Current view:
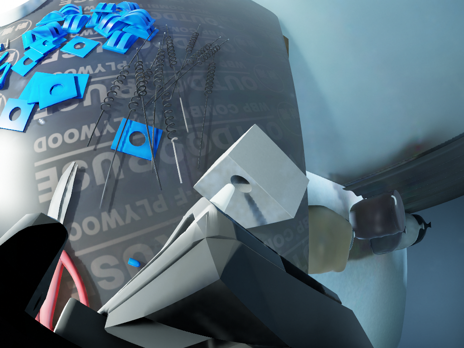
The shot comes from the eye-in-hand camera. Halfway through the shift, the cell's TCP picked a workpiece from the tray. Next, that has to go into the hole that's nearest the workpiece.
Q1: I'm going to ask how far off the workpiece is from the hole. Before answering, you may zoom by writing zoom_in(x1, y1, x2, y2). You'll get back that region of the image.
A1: zoom_in(190, 120, 290, 220)
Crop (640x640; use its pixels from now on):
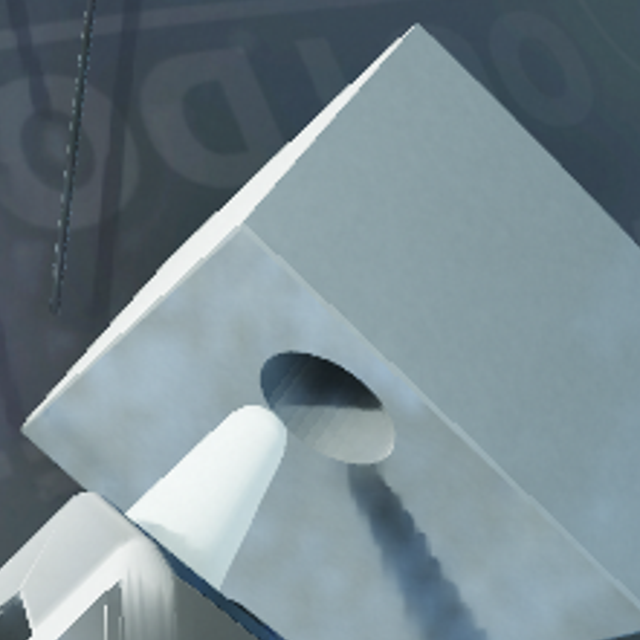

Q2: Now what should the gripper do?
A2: Shift the workpiece 4.3 mm right and 4.0 mm to the far side. Then guide it straight in.
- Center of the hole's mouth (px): [326, 409]
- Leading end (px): [267, 419]
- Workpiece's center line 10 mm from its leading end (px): [215, 491]
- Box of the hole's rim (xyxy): [259, 351, 394, 463]
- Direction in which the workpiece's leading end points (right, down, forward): [0.50, -0.66, 0.56]
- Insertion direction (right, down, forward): [0.51, -0.66, 0.56]
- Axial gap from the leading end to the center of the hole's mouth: 7.6 mm
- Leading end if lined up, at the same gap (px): [290, 460]
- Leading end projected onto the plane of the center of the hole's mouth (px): [305, 368]
